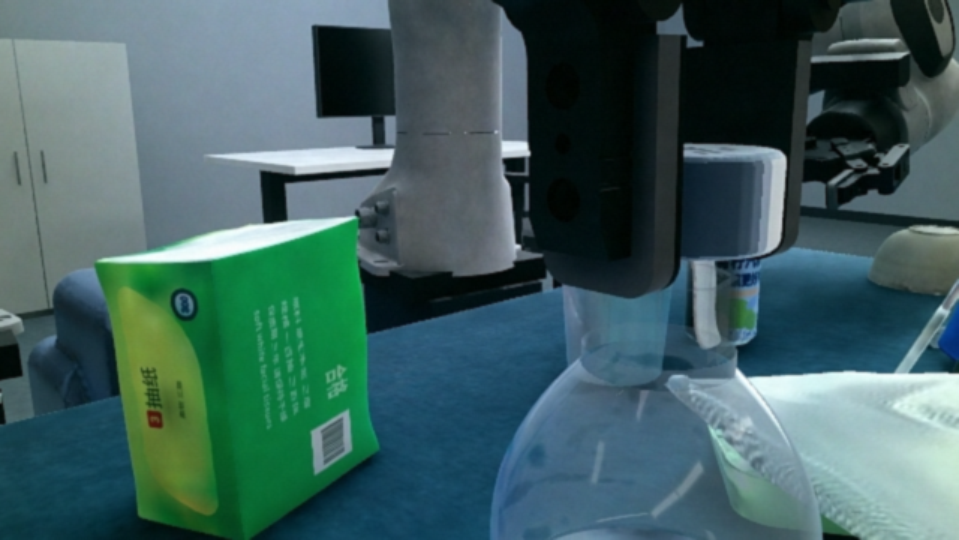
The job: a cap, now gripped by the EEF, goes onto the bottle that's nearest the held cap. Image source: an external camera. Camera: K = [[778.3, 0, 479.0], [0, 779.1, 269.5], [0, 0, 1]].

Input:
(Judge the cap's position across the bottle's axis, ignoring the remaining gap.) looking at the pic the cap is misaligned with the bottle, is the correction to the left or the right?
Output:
to the left

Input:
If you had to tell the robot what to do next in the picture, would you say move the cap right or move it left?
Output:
I'd say move it left.

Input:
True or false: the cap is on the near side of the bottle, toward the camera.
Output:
False

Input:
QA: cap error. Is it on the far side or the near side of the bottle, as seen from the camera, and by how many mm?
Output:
Far side, 3 mm

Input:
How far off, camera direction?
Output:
3 mm too far from the camera.
